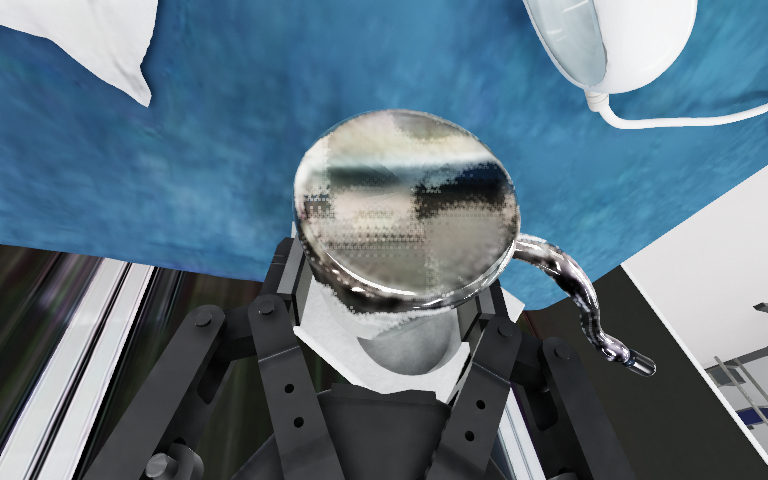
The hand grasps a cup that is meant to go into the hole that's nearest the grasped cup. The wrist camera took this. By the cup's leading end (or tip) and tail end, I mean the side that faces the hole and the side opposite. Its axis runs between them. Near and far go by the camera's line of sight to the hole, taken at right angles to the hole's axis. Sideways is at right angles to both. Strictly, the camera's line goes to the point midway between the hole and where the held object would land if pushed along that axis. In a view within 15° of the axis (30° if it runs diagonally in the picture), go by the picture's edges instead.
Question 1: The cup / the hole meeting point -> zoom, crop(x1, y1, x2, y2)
crop(180, 90, 530, 440)
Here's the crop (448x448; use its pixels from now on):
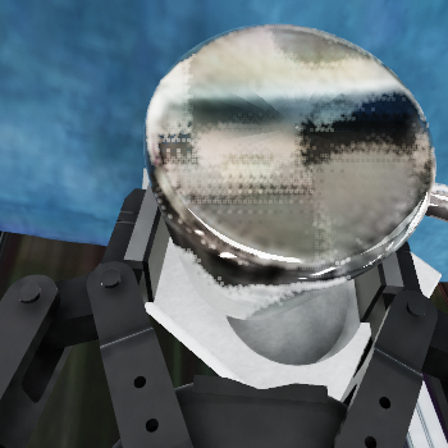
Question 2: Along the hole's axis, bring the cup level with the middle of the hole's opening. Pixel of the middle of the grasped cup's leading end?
[248, 261]
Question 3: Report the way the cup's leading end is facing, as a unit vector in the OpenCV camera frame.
[-0.13, 0.44, 0.89]
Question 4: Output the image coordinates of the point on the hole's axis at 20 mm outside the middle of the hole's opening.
[304, 271]
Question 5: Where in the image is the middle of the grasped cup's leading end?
[252, 249]
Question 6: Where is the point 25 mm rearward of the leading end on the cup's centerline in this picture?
[260, 226]
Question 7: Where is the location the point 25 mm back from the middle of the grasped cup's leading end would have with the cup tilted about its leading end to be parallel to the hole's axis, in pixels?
[260, 227]
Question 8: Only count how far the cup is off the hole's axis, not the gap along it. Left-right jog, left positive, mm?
-23.0 mm
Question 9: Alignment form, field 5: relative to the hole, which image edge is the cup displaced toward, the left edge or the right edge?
Left edge
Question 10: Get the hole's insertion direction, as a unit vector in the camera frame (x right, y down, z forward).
[-0.13, 0.44, 0.89]
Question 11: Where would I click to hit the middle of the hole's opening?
[294, 284]
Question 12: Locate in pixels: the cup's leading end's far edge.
[285, 196]
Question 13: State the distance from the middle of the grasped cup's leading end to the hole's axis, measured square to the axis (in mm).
23.1
